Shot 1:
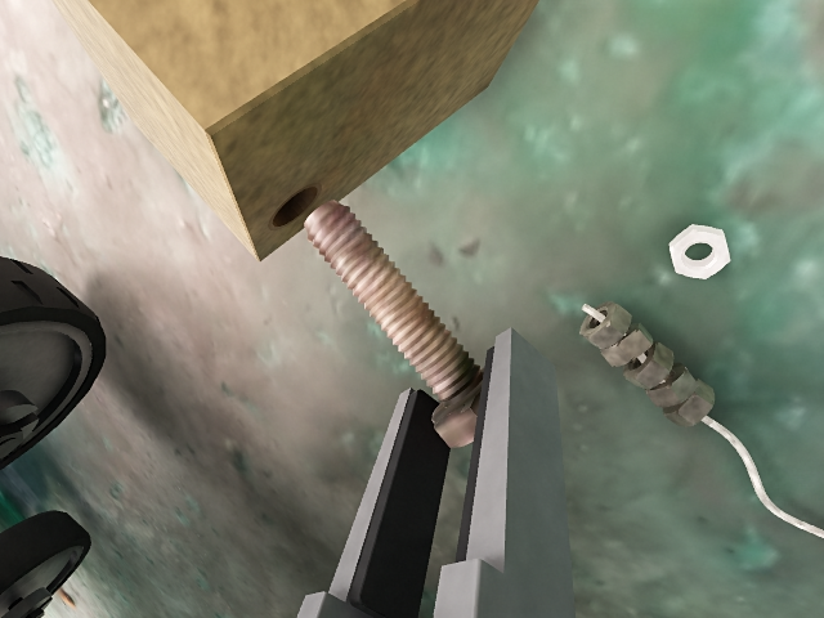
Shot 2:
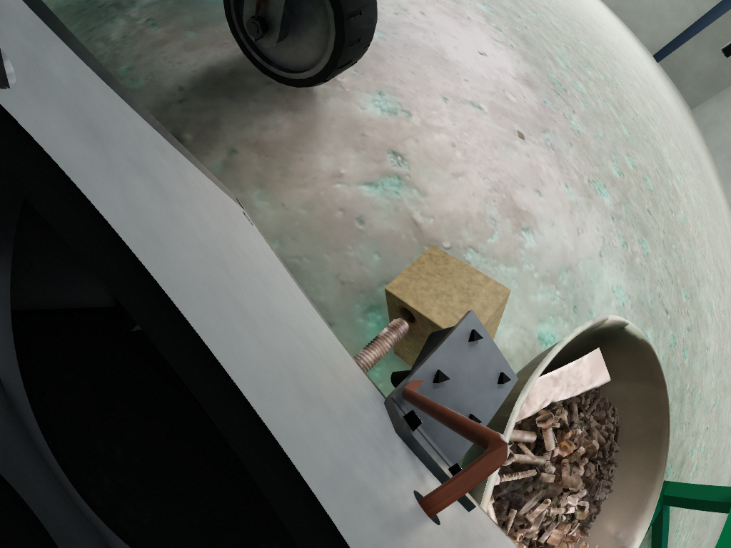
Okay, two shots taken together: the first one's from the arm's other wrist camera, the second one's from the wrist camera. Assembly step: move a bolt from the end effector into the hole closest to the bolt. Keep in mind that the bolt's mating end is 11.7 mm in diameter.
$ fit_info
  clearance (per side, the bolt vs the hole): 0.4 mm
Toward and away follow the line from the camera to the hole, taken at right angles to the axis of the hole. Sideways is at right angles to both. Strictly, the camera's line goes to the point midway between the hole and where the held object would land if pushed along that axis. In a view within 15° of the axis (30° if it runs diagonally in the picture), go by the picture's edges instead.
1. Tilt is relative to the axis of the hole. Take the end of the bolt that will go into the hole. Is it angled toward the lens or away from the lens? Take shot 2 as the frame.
Away from the lens
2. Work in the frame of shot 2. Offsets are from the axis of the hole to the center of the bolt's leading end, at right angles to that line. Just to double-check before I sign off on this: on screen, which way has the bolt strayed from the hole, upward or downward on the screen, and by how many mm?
Downward, 2.0 mm
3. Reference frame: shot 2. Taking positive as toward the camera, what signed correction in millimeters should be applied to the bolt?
+2.4 mm
